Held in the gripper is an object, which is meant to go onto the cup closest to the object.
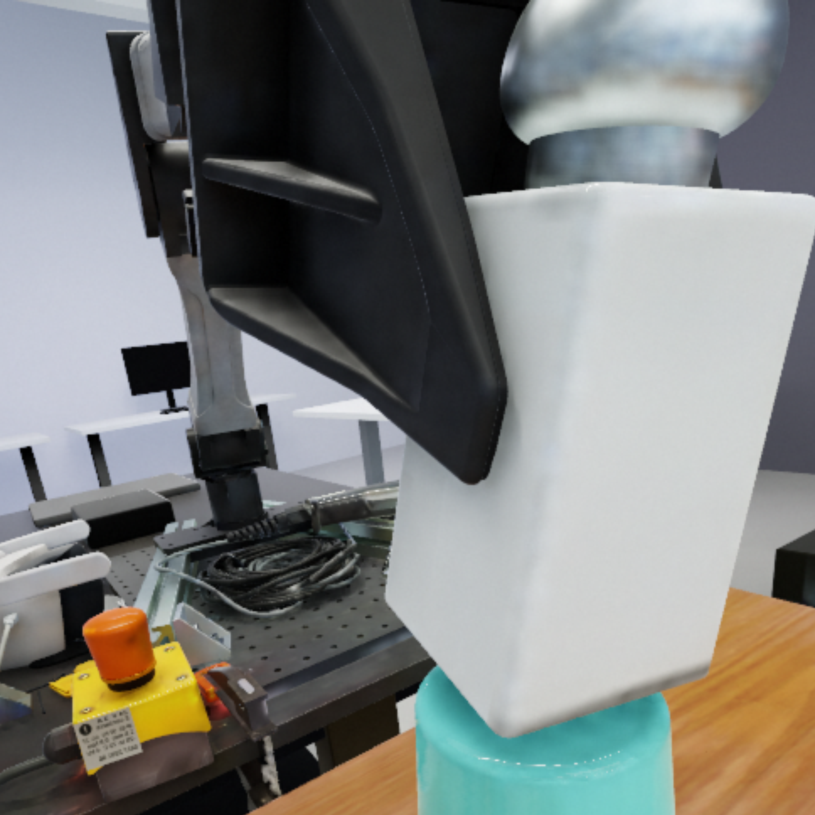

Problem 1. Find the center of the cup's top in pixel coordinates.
(534, 691)
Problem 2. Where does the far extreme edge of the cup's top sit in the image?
(531, 634)
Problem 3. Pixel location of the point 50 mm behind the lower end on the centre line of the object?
(594, 282)
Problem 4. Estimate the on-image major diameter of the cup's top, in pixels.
253 px
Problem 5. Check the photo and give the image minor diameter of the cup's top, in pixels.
137 px
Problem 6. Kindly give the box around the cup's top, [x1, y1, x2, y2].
[415, 635, 668, 773]
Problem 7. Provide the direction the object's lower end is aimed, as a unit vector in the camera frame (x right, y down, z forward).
[-0.01, 0.90, 0.44]
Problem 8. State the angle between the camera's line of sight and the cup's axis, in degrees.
57°
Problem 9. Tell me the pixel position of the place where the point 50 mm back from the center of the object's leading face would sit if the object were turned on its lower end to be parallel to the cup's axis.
(516, 287)
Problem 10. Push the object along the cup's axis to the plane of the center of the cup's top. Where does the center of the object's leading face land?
(533, 691)
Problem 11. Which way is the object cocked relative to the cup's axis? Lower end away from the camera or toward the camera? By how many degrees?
Away, 6°
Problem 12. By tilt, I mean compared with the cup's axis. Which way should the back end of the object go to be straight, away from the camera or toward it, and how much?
Away from the camera, 6 degrees.
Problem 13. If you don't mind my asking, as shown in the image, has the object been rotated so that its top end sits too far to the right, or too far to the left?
Its top end sits 10° too far to the right.
